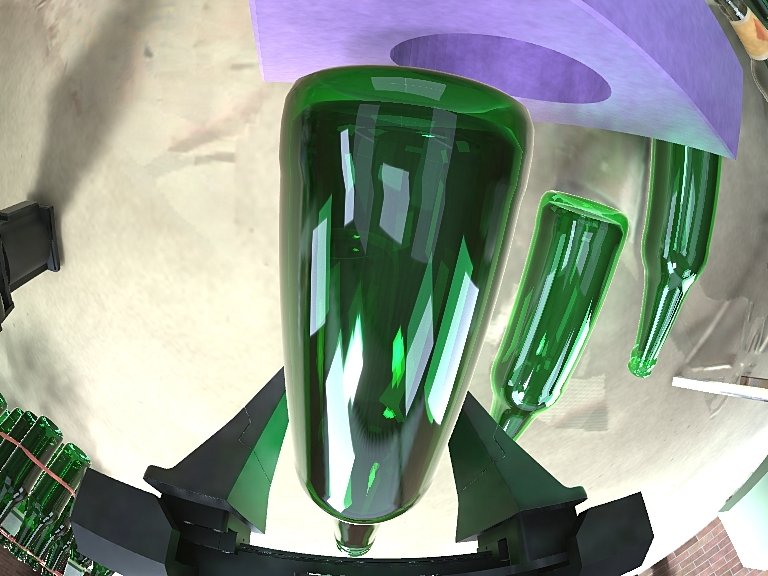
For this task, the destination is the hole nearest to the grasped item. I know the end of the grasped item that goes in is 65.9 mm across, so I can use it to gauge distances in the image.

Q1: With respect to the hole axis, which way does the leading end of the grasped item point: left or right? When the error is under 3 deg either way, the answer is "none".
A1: none
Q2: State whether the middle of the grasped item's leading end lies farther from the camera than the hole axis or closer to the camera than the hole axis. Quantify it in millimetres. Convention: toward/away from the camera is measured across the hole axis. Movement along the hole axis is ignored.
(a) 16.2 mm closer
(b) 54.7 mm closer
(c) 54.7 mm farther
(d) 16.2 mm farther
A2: a
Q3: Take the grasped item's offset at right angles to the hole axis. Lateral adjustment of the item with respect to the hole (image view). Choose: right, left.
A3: Right
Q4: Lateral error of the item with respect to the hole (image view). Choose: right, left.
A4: Left
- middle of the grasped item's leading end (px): (412, 88)
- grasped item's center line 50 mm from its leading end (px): (390, 262)
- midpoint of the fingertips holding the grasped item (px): (376, 373)
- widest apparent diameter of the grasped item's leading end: 228 px
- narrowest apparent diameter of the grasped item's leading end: 39 px
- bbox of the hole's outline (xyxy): [389, 33, 610, 103]
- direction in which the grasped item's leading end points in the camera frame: [0.11, -0.90, -0.43]
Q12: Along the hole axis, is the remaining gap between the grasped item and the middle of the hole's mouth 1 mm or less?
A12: no
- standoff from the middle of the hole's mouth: 12.2 mm
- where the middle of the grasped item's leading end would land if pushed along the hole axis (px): (418, 47)
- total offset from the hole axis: 29.1 mm
